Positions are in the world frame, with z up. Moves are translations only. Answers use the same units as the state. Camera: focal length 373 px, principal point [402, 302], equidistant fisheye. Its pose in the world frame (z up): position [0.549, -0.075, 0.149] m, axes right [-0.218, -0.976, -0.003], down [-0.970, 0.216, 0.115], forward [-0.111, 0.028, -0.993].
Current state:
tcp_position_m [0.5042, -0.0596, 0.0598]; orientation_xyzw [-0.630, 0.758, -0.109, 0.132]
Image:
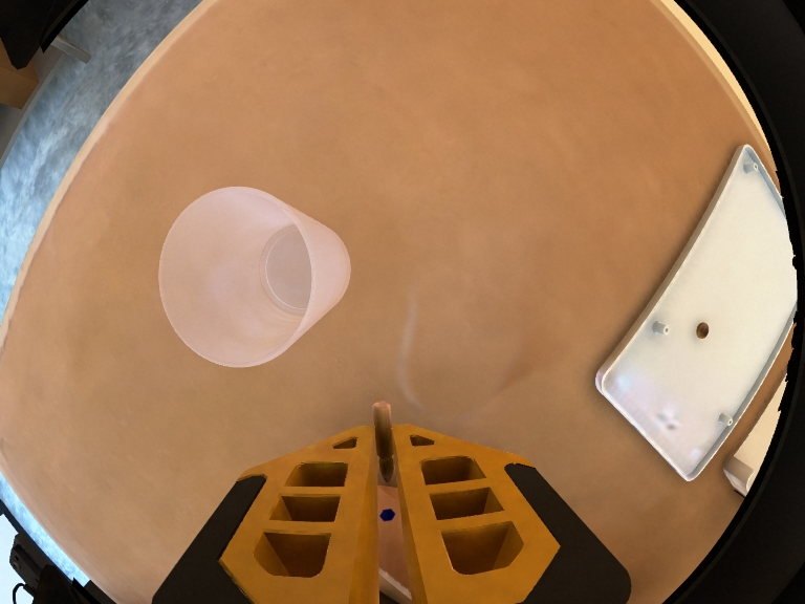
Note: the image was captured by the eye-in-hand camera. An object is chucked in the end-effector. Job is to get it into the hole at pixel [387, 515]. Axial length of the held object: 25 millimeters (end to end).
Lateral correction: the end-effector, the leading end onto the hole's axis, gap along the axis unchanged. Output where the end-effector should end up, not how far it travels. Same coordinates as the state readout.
[0.5070, -0.0522, 0.0528]
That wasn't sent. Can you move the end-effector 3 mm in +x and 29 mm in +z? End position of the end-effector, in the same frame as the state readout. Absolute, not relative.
[0.5072, -0.0596, 0.0888]
